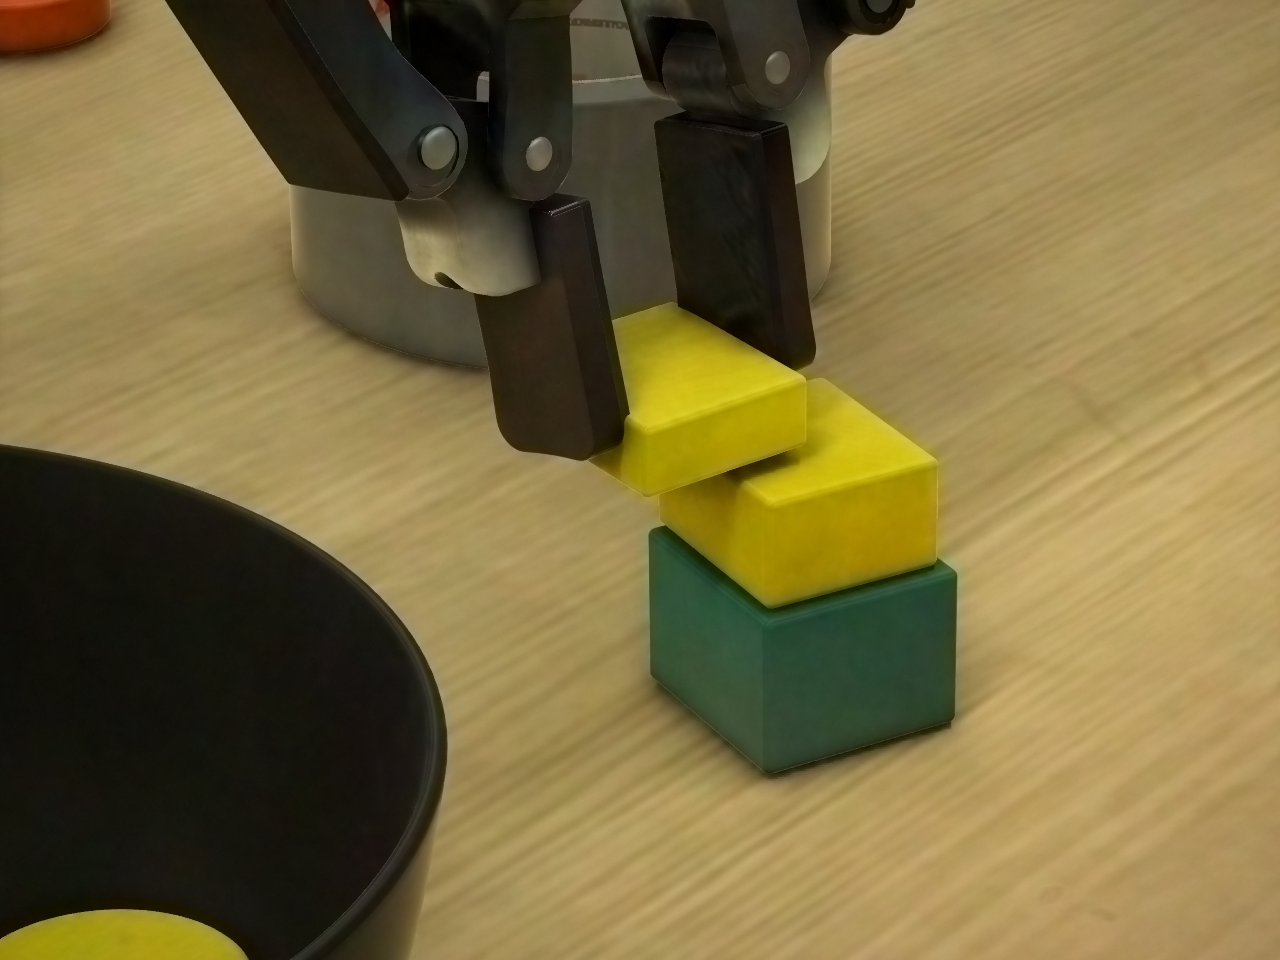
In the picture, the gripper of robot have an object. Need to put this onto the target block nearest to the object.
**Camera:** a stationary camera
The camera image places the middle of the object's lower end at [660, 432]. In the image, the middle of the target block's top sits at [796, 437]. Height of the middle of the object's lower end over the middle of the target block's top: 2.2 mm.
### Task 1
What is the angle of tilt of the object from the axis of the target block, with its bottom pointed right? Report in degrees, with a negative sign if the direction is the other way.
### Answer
0
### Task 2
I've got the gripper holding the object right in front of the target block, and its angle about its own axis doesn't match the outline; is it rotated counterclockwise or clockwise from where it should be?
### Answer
It's rotated 7° counterclockwise from where it should be.
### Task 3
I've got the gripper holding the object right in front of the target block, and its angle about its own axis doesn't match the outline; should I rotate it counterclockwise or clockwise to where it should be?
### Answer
Rotate it 7° clockwise.
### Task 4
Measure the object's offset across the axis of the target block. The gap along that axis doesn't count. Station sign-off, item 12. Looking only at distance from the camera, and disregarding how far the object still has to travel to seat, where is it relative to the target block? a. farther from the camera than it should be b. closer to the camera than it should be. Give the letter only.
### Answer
b
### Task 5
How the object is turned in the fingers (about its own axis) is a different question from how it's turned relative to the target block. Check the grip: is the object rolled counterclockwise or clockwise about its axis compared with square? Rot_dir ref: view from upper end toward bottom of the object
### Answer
Clockwise
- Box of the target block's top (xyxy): [653, 373, 942, 504]
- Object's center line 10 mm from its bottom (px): [659, 368]
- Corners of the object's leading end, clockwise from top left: [513, 419], [674, 367], [809, 446], [646, 502]
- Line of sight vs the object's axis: 64°
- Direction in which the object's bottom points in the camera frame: [0.02, 0.89, 0.45]
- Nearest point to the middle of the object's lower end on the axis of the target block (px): [796, 423]
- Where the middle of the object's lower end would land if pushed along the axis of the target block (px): [660, 446]
